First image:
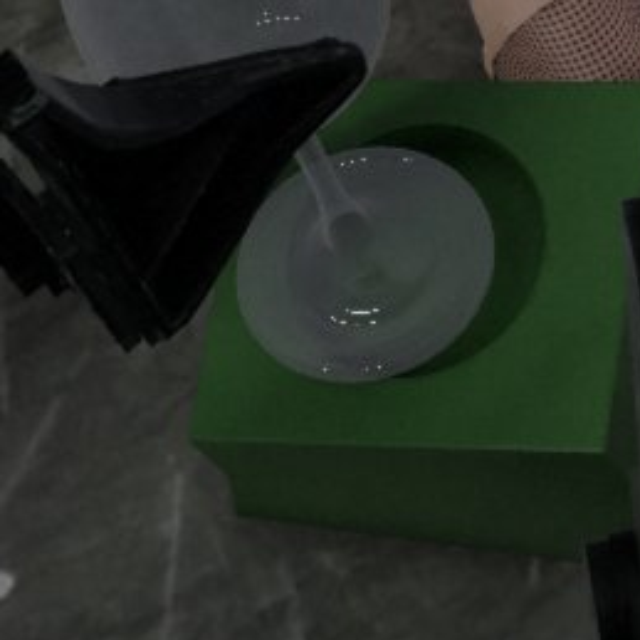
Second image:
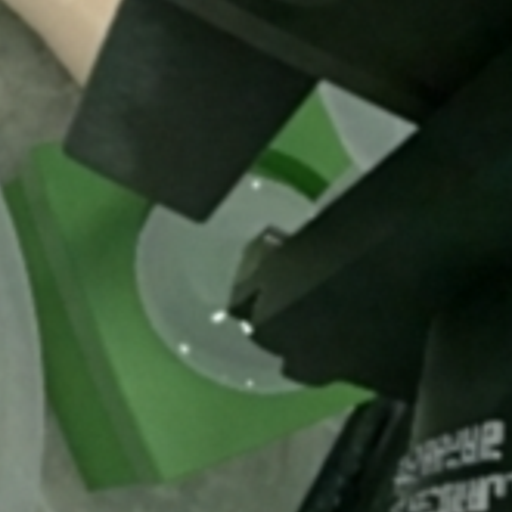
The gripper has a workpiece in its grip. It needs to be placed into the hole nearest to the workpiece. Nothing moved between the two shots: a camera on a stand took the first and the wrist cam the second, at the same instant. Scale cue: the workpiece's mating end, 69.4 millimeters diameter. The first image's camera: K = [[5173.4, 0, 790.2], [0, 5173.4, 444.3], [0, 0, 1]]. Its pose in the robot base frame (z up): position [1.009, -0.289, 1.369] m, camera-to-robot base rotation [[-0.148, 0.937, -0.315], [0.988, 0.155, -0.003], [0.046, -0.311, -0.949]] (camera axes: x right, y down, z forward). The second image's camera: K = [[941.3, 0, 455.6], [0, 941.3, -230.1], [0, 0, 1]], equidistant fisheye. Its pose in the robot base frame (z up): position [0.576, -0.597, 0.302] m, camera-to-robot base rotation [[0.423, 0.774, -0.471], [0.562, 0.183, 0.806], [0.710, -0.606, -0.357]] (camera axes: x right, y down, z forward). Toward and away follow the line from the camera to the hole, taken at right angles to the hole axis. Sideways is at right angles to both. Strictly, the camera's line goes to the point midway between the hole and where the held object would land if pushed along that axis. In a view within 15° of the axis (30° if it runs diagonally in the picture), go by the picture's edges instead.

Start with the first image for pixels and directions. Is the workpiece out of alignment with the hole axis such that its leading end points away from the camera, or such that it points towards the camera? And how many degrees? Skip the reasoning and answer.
1° towards
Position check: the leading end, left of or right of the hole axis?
left
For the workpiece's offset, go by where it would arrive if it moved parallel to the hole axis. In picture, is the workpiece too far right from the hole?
No
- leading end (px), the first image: [367, 268]
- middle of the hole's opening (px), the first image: [415, 250]
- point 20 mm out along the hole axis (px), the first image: [389, 221]
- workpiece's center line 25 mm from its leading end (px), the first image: [344, 222]
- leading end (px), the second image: [250, 282]
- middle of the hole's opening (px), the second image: [256, 253]
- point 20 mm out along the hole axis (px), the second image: [279, 237]
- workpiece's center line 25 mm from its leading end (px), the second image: [282, 252]
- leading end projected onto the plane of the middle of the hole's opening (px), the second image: [241, 287]
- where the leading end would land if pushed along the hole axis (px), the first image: [378, 279]
